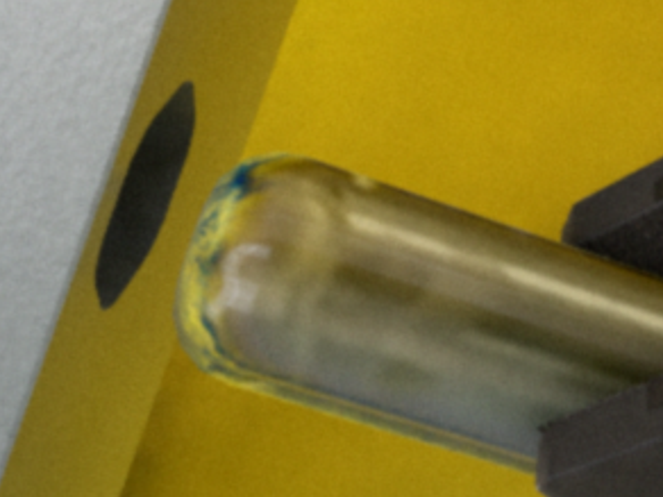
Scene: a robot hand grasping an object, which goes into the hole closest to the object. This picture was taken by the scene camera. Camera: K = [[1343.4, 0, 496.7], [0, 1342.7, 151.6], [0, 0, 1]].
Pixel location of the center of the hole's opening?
(148, 195)
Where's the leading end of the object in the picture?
(190, 243)
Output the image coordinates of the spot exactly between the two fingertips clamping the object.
(575, 378)
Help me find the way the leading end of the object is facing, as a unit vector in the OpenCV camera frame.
[-0.93, -0.32, -0.17]
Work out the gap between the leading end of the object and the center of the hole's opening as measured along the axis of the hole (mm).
7.8 mm
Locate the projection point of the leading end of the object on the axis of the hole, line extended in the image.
(209, 217)
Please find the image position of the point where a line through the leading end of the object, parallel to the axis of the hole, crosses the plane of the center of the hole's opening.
(127, 220)
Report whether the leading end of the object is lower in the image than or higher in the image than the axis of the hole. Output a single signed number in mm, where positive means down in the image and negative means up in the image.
+3.7
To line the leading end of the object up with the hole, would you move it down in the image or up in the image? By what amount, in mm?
Up, 3.7 mm
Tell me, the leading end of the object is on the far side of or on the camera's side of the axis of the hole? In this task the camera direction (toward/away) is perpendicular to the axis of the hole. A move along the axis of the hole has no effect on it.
Camera's side
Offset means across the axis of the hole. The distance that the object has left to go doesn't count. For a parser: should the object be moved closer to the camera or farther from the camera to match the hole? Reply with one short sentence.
It should be moved farther from the camera.
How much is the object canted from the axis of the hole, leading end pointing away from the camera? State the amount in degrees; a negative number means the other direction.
-9.0
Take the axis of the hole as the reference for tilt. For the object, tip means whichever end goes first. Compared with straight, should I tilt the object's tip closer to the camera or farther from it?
Farther from the camera.
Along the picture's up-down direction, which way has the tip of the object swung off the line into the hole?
Downward
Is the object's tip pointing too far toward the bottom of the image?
Yes
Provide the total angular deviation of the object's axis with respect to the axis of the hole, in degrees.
9.2°
